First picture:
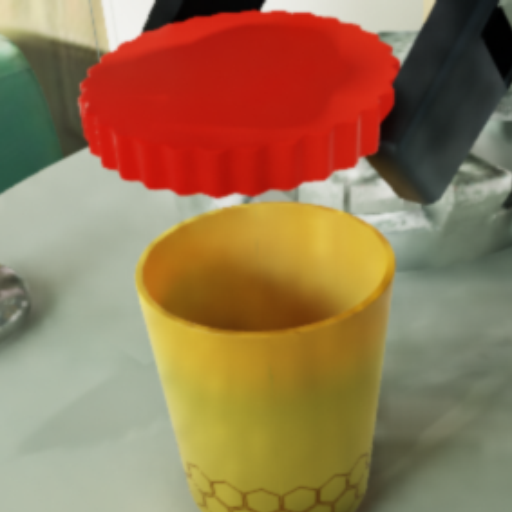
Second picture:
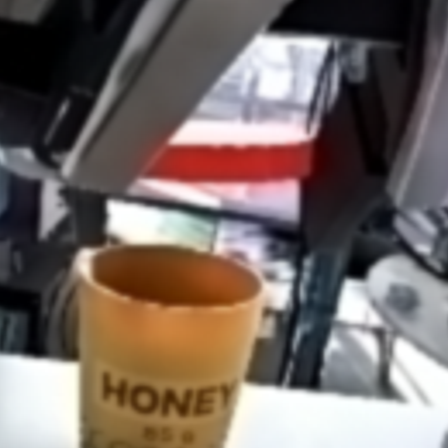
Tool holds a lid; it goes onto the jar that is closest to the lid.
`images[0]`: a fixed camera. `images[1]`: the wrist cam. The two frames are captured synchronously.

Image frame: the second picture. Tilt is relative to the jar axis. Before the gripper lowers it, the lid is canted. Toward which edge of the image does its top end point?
Left
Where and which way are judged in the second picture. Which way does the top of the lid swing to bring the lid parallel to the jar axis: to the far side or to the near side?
near side
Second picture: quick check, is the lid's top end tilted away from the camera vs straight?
yes
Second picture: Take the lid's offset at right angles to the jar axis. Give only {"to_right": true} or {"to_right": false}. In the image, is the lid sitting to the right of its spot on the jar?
{"to_right": true}
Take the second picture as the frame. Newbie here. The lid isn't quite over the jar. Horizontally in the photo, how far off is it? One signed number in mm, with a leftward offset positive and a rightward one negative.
-3.3 mm
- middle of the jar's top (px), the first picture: (261, 259)
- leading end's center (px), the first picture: (237, 114)
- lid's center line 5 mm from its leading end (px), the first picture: (236, 86)
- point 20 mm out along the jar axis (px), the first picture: (253, 155)
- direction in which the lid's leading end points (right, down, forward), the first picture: [0.13, 0.78, 0.62]
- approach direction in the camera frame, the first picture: [0.14, 0.84, 0.52]
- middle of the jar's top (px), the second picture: (173, 272)
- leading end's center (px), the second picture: (201, 165)
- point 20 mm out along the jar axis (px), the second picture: (183, 189)
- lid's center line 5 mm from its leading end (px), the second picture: (201, 143)
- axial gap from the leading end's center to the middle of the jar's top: 26.2 mm
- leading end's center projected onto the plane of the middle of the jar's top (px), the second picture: (187, 274)
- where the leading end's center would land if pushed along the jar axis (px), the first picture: (249, 253)
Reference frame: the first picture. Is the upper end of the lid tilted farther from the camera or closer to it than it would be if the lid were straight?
closer
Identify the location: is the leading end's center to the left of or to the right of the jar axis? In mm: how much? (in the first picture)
left, 2.1 mm
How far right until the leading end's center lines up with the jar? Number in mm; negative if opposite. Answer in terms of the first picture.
2.1
